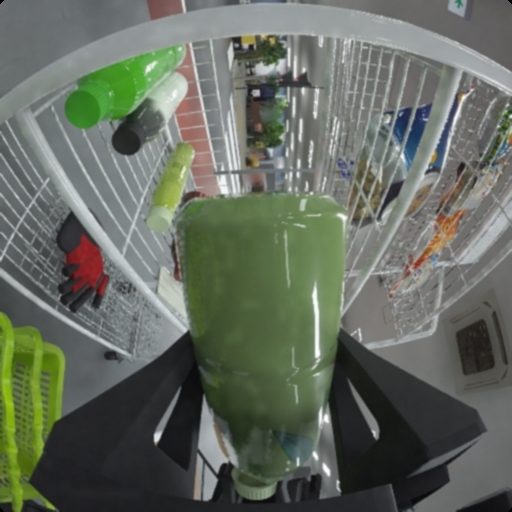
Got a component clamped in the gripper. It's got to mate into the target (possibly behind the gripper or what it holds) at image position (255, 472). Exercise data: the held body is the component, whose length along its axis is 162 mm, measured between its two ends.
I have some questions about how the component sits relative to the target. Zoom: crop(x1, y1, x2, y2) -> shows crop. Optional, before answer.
crop(200, 322, 390, 512)
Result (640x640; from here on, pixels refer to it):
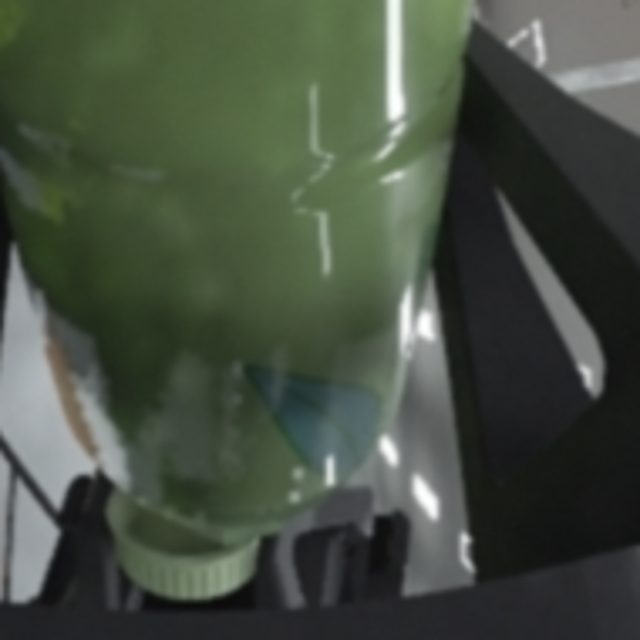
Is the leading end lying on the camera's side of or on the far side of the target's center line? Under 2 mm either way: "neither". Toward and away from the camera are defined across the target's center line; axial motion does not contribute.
neither
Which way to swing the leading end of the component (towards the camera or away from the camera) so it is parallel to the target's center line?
towards
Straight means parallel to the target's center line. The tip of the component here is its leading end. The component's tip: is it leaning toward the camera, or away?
away
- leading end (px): [234, 487]
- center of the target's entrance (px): [188, 505]
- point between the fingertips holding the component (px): [214, 31]
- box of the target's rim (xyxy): [116, 458, 259, 556]
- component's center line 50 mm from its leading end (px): [230, 359]
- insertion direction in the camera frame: [0.05, 1.00, 0.02]
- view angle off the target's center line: 39°
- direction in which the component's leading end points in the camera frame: [0.05, 0.96, 0.28]
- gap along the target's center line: 6.0 mm
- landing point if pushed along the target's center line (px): [235, 504]
